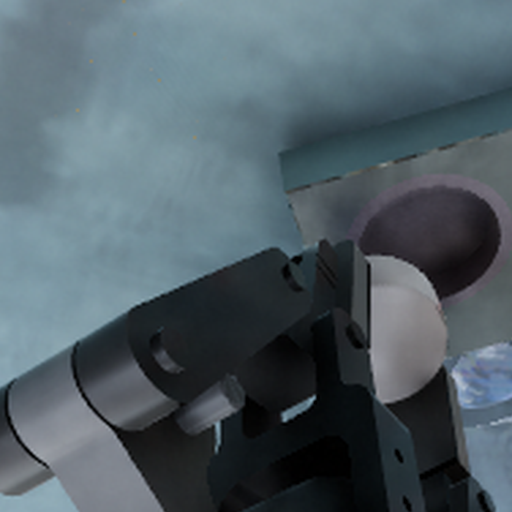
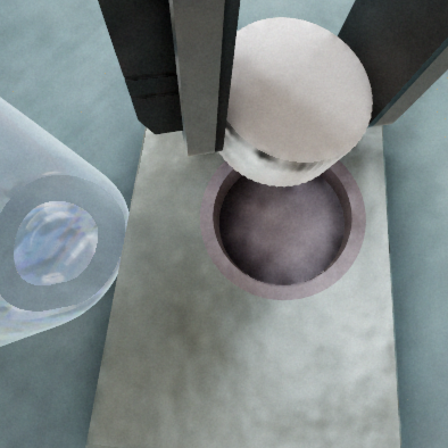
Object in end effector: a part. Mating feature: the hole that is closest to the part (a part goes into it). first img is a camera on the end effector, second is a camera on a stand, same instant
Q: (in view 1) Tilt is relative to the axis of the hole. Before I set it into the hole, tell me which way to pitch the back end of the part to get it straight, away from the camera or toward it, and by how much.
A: Away from the camera by 15°
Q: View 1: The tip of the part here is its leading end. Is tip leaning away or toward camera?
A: away
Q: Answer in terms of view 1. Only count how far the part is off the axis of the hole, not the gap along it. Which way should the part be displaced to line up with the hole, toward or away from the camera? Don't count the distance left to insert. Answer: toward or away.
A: toward
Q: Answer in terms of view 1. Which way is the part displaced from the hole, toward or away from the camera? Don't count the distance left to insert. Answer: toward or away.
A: away
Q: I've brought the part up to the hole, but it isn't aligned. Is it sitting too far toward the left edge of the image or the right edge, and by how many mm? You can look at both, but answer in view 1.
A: The left edge, 18 mm
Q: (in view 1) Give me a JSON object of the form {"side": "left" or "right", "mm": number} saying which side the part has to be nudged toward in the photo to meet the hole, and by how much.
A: {"side": "right", "mm": 18}
